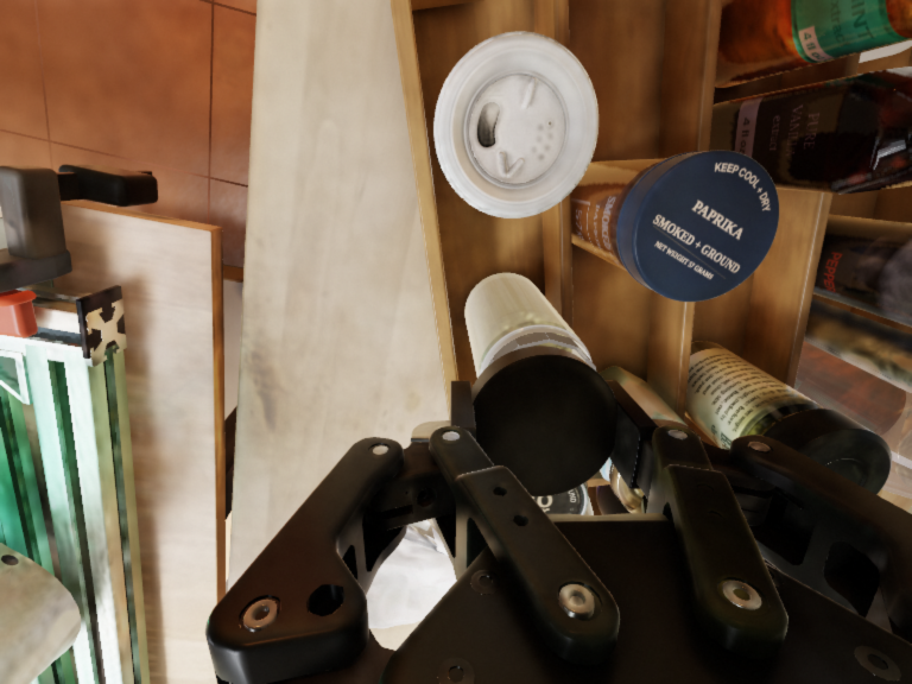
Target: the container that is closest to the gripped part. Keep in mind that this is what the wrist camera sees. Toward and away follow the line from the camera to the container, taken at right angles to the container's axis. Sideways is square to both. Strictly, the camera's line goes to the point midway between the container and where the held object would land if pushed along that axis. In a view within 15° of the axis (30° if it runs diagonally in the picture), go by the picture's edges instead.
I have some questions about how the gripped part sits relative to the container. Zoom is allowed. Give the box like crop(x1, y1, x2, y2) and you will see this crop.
crop(410, 290, 640, 520)
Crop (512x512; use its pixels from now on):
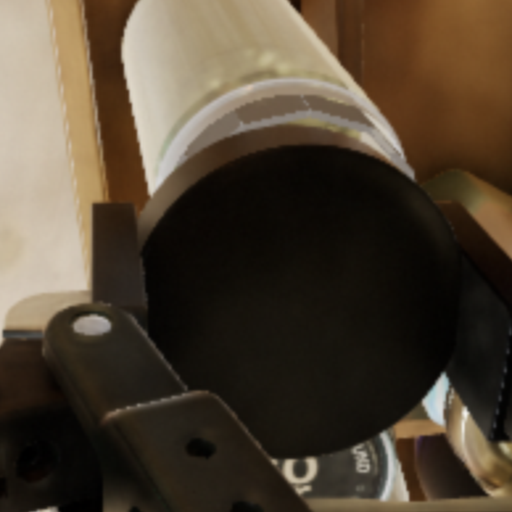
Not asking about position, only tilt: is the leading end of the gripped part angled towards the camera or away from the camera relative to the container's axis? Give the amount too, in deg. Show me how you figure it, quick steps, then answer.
Leading end at (280, 277)
10 mm back along its center line: (295, 303)
If it were straight, that would be at (294, 312)
The difference has a component of 8.1 px towards the camera
At about 5.57 px/mm, that's 8.1 / 5.57 = 1.5 mm
Its back end leans asin(1.5 / 10) = 9° that way, so its leading end points away from the camera
=> 9° away
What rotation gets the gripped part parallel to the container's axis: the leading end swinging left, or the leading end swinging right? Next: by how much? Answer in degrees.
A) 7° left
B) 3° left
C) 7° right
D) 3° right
D
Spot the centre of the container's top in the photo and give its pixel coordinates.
(294, 227)
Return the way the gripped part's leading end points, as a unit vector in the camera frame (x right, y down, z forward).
[-0.04, -0.23, 0.97]
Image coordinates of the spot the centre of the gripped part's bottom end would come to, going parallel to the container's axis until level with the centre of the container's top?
(262, 230)
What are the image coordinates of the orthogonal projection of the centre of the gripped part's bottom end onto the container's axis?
(316, 274)
